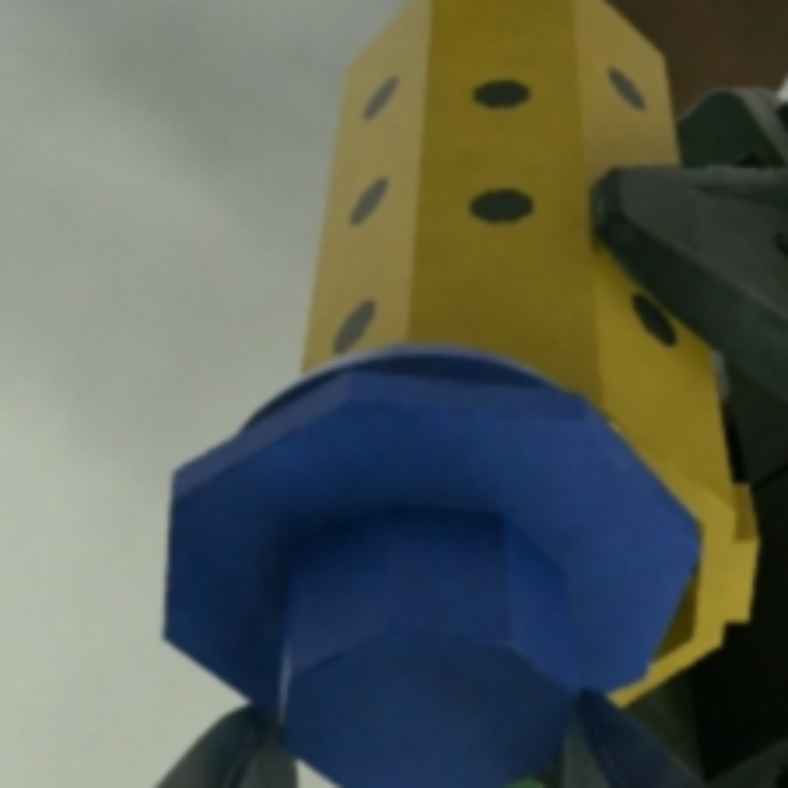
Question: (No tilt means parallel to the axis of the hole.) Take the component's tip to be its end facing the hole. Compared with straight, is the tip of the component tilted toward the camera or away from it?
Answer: The tip is tilted 5° toward the camera.
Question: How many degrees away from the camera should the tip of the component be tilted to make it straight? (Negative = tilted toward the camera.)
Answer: 5°
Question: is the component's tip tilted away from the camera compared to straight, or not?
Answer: no
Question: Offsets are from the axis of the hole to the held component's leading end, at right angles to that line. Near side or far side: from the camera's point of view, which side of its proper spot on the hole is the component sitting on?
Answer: Near side
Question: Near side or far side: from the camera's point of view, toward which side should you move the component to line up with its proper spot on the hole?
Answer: Far side
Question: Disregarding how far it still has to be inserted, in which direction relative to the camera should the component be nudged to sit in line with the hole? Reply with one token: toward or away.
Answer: away
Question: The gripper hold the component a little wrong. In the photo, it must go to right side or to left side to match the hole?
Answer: Right side
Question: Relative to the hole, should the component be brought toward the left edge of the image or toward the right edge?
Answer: It should be brought toward the right edge.
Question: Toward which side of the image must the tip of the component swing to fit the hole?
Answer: Right
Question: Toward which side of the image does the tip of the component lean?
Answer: Left
